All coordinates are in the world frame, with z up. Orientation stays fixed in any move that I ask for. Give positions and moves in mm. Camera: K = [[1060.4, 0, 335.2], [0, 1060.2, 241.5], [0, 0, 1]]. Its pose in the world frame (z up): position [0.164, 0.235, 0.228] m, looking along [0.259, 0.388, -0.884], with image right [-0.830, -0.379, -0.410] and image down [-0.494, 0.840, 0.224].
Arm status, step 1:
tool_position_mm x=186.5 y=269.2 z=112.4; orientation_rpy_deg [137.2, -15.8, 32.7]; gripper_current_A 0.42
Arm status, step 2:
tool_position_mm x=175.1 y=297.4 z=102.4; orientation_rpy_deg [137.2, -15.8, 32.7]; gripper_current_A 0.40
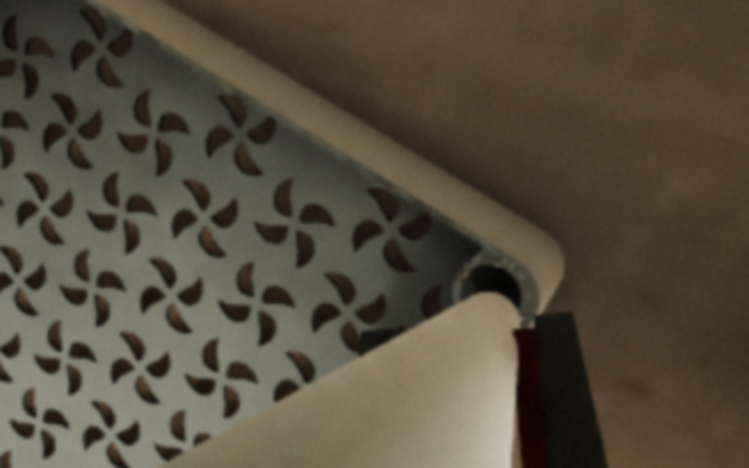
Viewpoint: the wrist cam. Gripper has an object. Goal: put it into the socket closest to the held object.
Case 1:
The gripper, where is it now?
x=175.1 y=297.4 z=102.4
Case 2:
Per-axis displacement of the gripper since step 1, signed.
x=-11.4 y=28.2 z=-10.0
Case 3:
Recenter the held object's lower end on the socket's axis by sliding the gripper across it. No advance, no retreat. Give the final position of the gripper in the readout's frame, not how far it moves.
x=178.6 y=296.4 z=102.4
